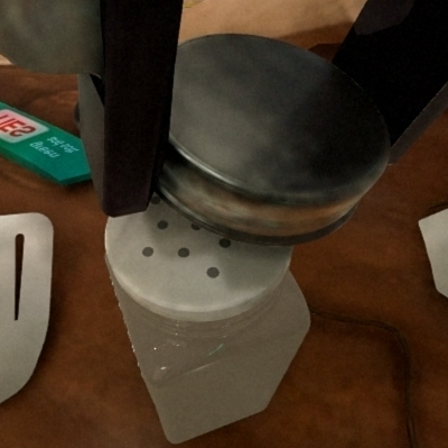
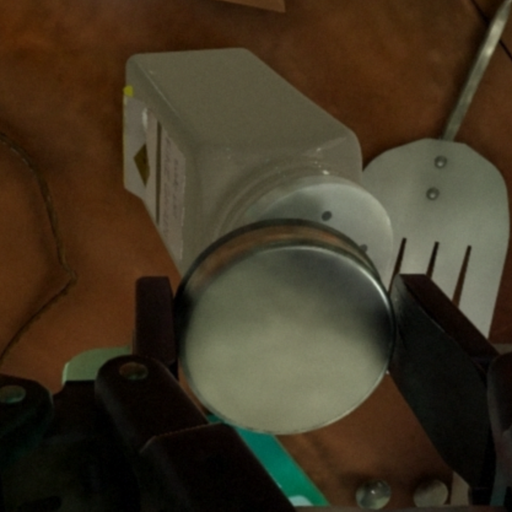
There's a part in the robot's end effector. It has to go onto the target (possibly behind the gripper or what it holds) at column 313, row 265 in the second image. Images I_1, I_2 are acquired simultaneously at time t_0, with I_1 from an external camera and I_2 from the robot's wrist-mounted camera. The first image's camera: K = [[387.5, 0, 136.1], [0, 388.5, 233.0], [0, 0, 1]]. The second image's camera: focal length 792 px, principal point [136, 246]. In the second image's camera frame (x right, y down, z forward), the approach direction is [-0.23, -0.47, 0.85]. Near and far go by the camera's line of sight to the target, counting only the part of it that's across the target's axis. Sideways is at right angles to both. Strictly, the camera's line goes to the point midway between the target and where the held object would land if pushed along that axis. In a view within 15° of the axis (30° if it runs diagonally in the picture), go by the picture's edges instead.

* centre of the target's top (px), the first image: [195, 223]
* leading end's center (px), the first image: [245, 149]
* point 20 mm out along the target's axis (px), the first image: [192, 149]
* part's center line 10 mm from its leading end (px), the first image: [265, 107]
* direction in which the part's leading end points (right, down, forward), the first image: [-0.11, 0.55, 0.83]
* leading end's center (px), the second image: [277, 318]
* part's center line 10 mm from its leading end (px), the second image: [286, 341]
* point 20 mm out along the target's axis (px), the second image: [355, 315]
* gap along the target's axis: 11.3 mm
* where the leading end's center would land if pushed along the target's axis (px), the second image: [258, 290]
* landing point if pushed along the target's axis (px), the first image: [241, 189]

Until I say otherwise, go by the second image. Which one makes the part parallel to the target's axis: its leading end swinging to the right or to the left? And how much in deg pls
left, 5.5 deg

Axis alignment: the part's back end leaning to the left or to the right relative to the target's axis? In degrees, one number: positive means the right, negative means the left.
-5.5

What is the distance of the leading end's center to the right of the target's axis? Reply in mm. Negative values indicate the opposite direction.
-12.9

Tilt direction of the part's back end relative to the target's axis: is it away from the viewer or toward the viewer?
toward

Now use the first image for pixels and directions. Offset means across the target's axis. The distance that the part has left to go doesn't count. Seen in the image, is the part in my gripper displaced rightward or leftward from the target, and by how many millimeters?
Rightward, 9.3 mm

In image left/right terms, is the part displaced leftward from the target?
No
